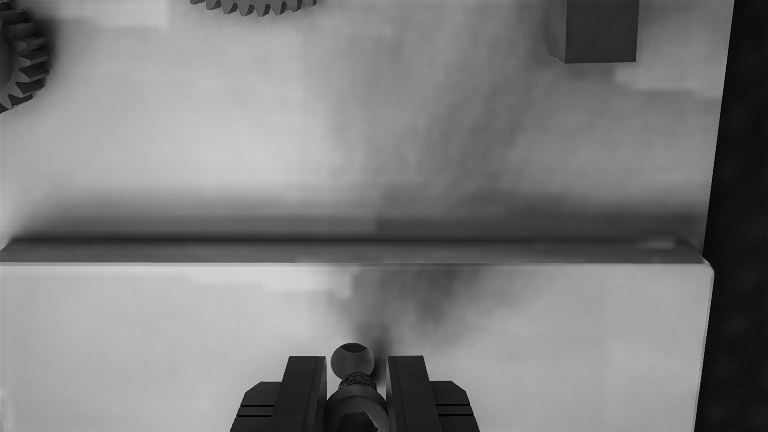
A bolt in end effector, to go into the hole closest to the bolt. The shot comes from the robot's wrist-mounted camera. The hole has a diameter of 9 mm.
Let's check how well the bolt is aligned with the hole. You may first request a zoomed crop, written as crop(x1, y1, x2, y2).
crop(290, 282, 440, 432)
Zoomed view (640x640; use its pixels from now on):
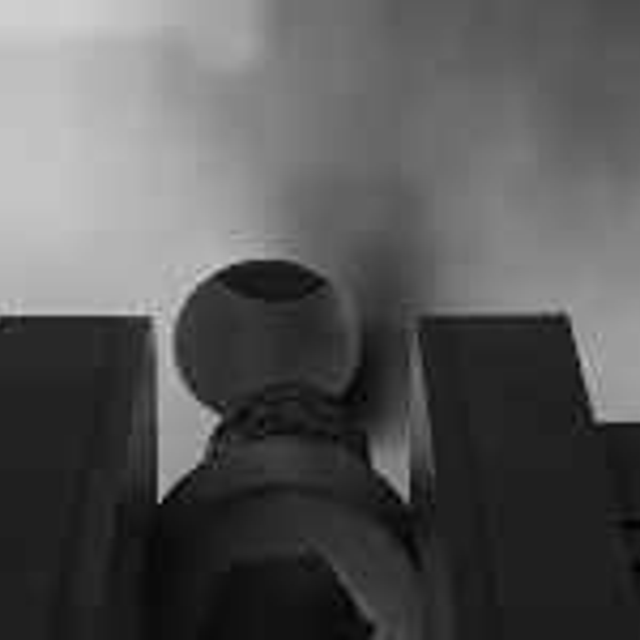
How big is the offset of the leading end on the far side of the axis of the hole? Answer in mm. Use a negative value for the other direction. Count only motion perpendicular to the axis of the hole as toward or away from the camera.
6
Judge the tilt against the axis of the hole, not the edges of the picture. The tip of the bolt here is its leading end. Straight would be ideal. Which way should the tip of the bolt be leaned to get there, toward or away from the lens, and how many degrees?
Toward the lens, 15°
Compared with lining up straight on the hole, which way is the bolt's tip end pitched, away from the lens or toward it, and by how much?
Away from the lens, 15°
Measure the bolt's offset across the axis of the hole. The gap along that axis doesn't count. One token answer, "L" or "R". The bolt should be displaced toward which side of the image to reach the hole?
L
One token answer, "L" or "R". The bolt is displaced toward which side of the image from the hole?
R
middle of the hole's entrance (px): (266, 344)
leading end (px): (288, 464)
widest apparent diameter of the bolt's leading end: 169 px
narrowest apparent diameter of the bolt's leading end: 164 px
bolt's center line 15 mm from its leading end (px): (284, 548)
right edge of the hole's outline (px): (358, 349)
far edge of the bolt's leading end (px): (283, 548)
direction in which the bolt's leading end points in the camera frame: [-0.02, -0.04, 1.00]
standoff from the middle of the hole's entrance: 2 mm
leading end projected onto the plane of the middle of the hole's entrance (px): (289, 445)
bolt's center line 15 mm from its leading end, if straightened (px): (279, 629)
